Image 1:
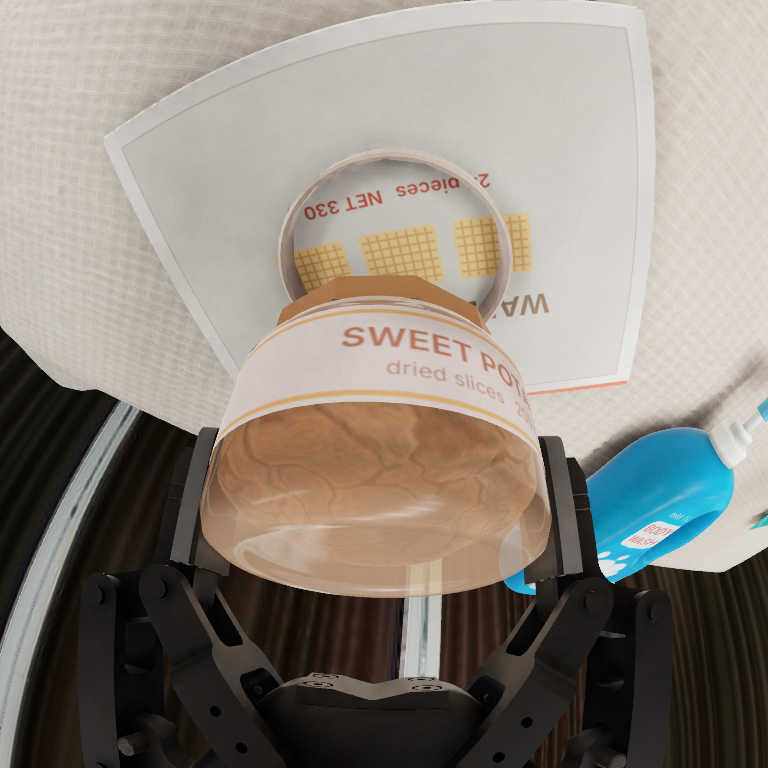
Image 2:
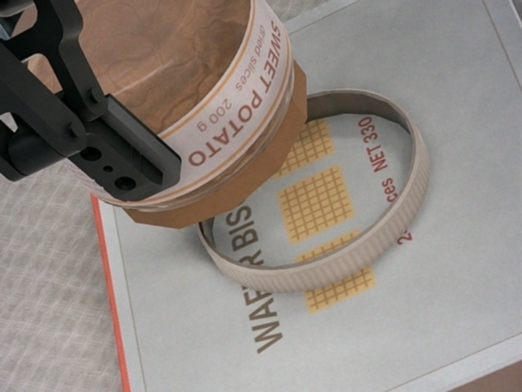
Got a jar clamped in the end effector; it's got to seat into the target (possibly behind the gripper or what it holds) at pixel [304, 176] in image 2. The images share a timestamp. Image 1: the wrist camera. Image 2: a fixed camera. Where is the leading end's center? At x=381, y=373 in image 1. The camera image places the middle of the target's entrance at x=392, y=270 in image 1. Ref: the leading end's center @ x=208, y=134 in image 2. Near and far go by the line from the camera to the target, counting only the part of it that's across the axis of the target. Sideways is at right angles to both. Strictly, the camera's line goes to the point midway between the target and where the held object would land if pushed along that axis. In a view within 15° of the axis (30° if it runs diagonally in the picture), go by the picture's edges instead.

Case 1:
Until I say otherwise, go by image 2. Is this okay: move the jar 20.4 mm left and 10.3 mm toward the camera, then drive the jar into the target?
No. That move goes the wrong way. Swing the jar's rear end 7° right, pivoting on its leading end. Move the jar 20.4 mm right and 10.3 mm toward the camera. Then guide it straight in.

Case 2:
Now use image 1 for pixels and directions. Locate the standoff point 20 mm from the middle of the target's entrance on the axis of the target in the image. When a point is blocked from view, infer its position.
x=387, y=298

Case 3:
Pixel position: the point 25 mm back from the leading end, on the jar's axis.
x=378, y=438

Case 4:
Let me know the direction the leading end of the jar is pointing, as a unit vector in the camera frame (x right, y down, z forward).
[0.03, -0.75, 0.66]

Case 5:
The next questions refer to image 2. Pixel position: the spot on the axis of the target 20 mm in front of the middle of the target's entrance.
x=281, y=136

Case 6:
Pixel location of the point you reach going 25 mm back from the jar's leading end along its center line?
x=169, y=88

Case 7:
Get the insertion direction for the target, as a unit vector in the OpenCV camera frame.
[0.40, 0.65, 0.65]

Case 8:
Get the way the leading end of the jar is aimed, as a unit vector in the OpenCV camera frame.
[0.49, 0.58, 0.66]

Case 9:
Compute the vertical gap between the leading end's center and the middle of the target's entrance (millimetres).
28.3 mm

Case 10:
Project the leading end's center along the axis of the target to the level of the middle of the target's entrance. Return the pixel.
x=242, y=190

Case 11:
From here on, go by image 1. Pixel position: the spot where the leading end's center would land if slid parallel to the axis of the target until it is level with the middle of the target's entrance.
x=388, y=324

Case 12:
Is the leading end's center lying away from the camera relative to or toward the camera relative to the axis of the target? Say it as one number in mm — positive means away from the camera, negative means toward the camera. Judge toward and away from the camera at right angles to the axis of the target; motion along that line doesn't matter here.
22.8
